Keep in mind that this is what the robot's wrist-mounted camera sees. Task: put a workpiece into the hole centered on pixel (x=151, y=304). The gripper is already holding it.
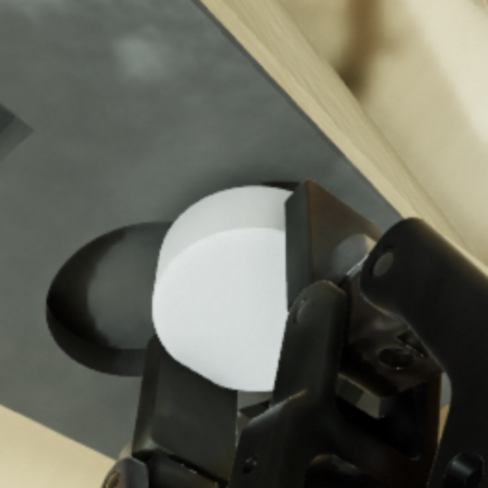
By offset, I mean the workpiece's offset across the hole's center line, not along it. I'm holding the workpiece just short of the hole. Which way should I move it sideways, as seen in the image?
Left.
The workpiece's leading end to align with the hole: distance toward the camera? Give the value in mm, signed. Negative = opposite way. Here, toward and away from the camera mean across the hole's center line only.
-7.0
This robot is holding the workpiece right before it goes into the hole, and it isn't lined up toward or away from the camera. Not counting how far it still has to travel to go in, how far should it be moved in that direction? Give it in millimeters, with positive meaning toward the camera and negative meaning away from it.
-7.0 mm
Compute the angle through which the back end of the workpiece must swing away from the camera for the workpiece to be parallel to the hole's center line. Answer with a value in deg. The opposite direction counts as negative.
8
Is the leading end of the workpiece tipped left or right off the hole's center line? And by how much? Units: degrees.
14° right
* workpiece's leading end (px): (257, 270)
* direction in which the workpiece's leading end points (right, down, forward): [-0.02, -0.61, 0.79]
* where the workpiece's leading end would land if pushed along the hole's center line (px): (249, 250)
